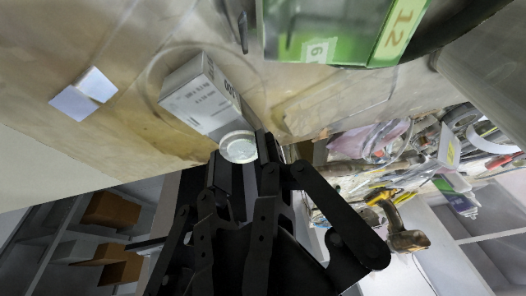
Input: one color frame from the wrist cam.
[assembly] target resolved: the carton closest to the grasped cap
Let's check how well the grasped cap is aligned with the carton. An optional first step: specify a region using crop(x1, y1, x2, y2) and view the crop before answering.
crop(150, 50, 300, 200)
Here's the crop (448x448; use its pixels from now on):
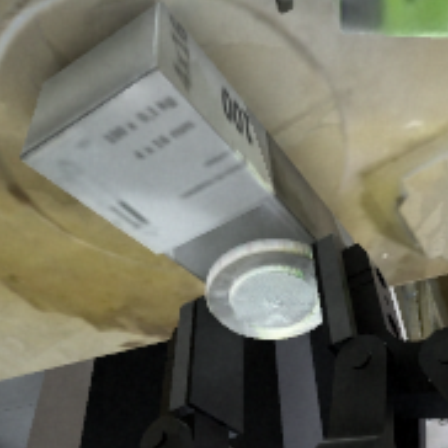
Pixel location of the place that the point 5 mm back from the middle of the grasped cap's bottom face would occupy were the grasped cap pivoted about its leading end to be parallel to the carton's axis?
(274, 300)
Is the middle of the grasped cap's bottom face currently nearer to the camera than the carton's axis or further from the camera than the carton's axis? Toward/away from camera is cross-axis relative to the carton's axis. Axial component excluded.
nearer
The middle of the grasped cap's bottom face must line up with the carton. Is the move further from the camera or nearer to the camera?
further
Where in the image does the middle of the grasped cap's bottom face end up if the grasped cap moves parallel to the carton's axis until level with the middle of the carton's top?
(272, 268)
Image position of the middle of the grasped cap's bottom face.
(273, 286)
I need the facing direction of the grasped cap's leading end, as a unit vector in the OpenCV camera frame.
[-0.12, -0.73, 0.67]
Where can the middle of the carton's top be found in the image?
(274, 276)
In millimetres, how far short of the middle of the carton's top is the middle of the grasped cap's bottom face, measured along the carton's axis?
7.2 mm
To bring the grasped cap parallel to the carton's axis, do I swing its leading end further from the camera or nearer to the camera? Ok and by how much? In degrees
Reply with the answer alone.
5° nearer
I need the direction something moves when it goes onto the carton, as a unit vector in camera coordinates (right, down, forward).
[-0.15, -0.78, 0.61]
